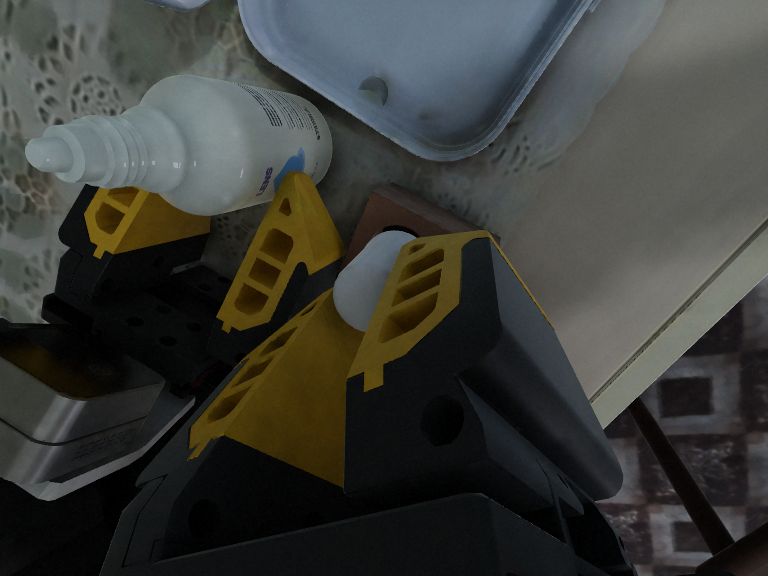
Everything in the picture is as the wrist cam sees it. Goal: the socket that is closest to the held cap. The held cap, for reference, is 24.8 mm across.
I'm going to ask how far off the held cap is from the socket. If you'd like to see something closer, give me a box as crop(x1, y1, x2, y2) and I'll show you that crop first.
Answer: crop(310, 140, 510, 340)
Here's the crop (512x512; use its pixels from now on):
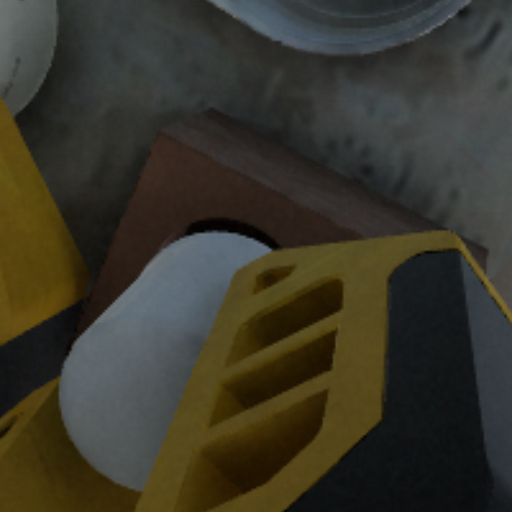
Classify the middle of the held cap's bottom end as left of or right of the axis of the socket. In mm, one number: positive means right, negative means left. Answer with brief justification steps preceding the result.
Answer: Leading end at [222, 325], socket at [222, 297]
Gap along the axis ≈ 30.6 mm
Pushed straight in, it lands at [271, 267]
Its miss has a component of 48.2 px right
Scale that way ≈ 6.2 px/mm
Offset = 48.2 / 6.2 = 7.8 mm
=> 7.8
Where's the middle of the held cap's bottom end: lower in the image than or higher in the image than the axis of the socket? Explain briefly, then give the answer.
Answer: Leading end at [222, 325], socket at [222, 297]
Gap along the axis ≈ 30.6 mm
Pushed straight in, it lands at [271, 267]
Its miss has a component of 33.5 px up in the image
Scale that way ≈ 6.14 px/mm
Offset = 33.5 / 6.14 = 5.5 mm
=> Higher
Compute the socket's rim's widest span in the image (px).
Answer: 160 px
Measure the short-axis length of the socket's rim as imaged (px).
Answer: 149 px
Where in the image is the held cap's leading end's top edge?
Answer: [223, 231]
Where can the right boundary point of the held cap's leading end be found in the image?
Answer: [317, 334]
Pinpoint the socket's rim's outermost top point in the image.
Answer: [223, 218]
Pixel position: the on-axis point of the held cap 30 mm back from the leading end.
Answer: [143, 409]
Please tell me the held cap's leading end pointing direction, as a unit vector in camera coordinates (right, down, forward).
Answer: [0.30, -0.34, 0.89]
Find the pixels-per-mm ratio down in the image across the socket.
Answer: 6.0
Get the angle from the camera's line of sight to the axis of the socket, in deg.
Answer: 21°
